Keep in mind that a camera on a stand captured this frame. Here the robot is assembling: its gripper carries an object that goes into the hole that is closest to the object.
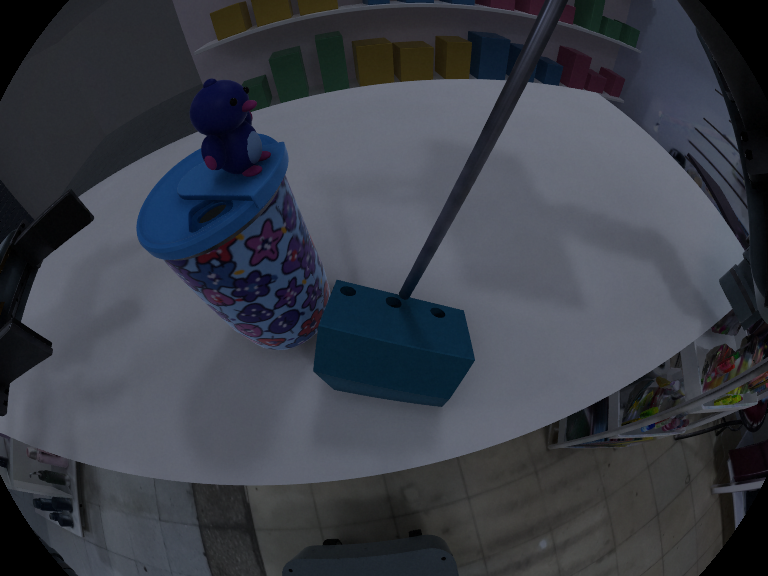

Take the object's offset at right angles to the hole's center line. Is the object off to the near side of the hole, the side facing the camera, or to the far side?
far

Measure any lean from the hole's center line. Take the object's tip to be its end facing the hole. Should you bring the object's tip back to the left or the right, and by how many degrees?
The right, 7°

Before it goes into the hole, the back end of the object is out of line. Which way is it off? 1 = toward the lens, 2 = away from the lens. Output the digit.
1

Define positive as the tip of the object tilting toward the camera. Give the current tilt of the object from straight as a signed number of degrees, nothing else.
-19

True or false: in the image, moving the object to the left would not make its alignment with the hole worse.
True

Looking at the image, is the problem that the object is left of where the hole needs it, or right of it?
It's right of it.
